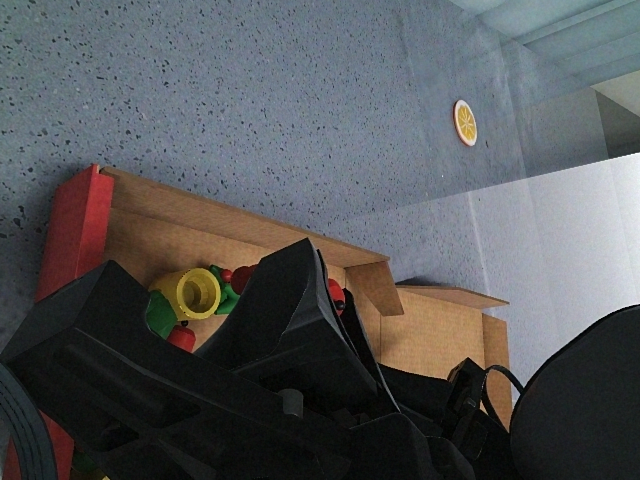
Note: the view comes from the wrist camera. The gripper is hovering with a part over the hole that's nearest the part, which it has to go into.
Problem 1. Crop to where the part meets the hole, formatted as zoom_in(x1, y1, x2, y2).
zoom_in(150, 200, 280, 330)
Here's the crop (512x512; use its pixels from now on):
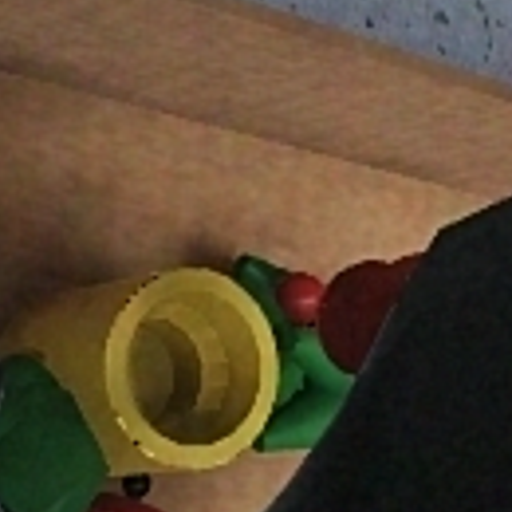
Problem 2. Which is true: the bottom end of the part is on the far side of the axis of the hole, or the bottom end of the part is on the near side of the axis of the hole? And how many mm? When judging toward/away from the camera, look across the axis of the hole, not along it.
3 mm to the near side
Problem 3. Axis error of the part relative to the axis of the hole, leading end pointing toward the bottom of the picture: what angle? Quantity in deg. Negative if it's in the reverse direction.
-14
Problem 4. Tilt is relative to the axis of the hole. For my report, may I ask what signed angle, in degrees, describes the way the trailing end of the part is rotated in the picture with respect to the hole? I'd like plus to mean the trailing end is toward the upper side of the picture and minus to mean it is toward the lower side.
-14°
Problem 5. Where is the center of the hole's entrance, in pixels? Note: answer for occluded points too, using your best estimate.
(196, 367)
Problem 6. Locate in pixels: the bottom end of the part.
(358, 315)
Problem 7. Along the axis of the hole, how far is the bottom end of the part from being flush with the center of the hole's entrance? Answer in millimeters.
36 mm
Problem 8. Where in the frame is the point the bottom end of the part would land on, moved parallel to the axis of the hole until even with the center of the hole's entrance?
(169, 345)
